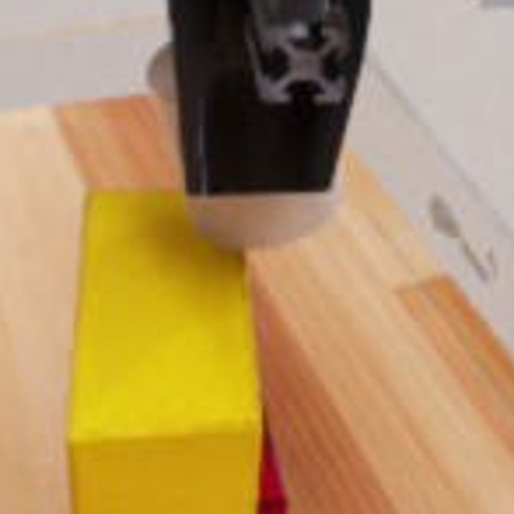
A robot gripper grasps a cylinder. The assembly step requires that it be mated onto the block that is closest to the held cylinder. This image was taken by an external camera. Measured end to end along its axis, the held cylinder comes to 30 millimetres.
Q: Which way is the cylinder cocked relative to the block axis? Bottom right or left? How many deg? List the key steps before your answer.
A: Bottom at (267, 198)
10 mm back along its center line: (256, 154)
If it were straight, that would be at (269, 153)
The difference has a component of 13.3 px left
At about 5.71 px/mm, that's 13.3 / 5.71 = 2.3 mm
Its back end leans asin(2.3 / 10) = 13° that way, so its bottom points right
So: right, 13°
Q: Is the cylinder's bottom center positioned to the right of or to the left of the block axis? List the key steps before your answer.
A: Bottom at (267, 198), block at (164, 291)
Gap along the axis ≈ 4.3 mm
Pushed straight on, it lands at (265, 216)
Its miss has a component of 99.0 px right
Scale that way ≈ 5.81 px/mm
Offset = 99.0 / 5.81 = 17.0 mm
So: right
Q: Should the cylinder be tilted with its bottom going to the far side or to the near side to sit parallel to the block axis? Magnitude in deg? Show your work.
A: Bottom at (267, 198)
10 mm back along its center line: (256, 154)
If it were straight, that would be at (269, 153)
The difference has a component of 0.8 px to the near side
At about 3.17 px/mm, that's 0.8 / 3.17 = 0.3 mm
Its back end leans asin(0.3 / 10) = 2° that way, so its bottom points to the far side
So: near side, 2°
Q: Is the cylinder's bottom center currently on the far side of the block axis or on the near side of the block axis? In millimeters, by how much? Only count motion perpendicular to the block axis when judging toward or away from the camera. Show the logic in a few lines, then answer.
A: Bottom at (267, 198), block at (164, 291)
Gap along the axis ≈ 4.3 mm
Pushed straight on, it lands at (265, 216)
Its miss has a component of 76.7 px to the far side
Scale that way ≈ 3.6 px/mm
Offset = 76.7 / 3.6 = 21.3 mm
So: far side, 21.3 mm
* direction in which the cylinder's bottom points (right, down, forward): [0.07, 0.77, 0.64]
